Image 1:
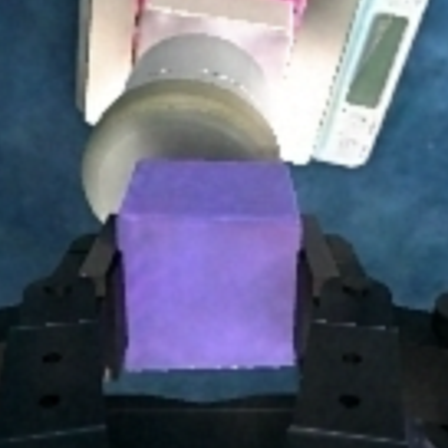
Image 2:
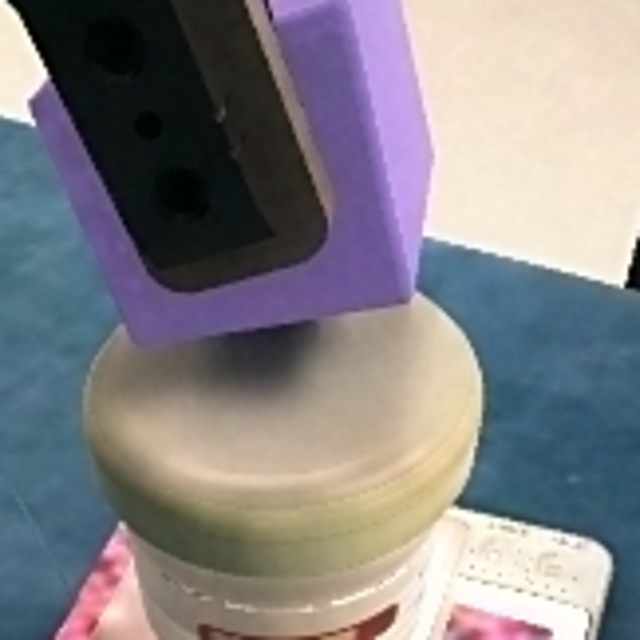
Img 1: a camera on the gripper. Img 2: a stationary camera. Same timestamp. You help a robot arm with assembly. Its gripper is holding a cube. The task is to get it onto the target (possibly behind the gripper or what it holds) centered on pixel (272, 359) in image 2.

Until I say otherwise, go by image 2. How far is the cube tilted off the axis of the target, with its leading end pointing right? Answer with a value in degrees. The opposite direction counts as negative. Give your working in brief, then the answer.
Leading end at (287, 253)
10 mm back along its center line: (268, 187)
If it were straight, that would be at (286, 188)
The difference has a component of 18.5 px left
At about 7.88 px/mm, that's 18.5 / 7.88 = 2.3 mm
Its rear end leans asin(2.3 / 10) = 13° that way, so its leading end points right
Answer: 13
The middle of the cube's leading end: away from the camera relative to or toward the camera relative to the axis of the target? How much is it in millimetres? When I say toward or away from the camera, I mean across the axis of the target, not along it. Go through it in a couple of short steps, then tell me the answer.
Image 2: leading end at (287, 253), target at (272, 359)
Image 1: leading end at (213, 224), target at (179, 195)
Let g be the gap along the axis, d the offset away from image 2's camera, and s the offset to the right in image 2
s ≈ 2.2 mm
In image 2 it looks 14.3 mm out along the axis: 0.77 g + 0.64 d - 0.01 s = 14.3
In image 1 it looks 9.9 mm across the axis (right is positive): 0.93 d + 0.38 s = 9.9
Solving: g = 10.5 mm, d = 9.7 mm
Answer: Away, 9.7 mm
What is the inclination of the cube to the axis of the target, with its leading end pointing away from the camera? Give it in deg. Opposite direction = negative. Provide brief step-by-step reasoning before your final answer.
If it were straight, the cube would be seen about 55° from end-on
It's seen about 63° from end-on
Its rear end leans 63 - 55 = 8° away from the camera, so its leading end points toward the camera
Answer: -8
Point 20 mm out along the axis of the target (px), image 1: (168, 246)
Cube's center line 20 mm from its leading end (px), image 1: (211, 262)
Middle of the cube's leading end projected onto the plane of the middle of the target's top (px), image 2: (288, 315)
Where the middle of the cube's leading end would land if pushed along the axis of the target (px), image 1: (216, 198)
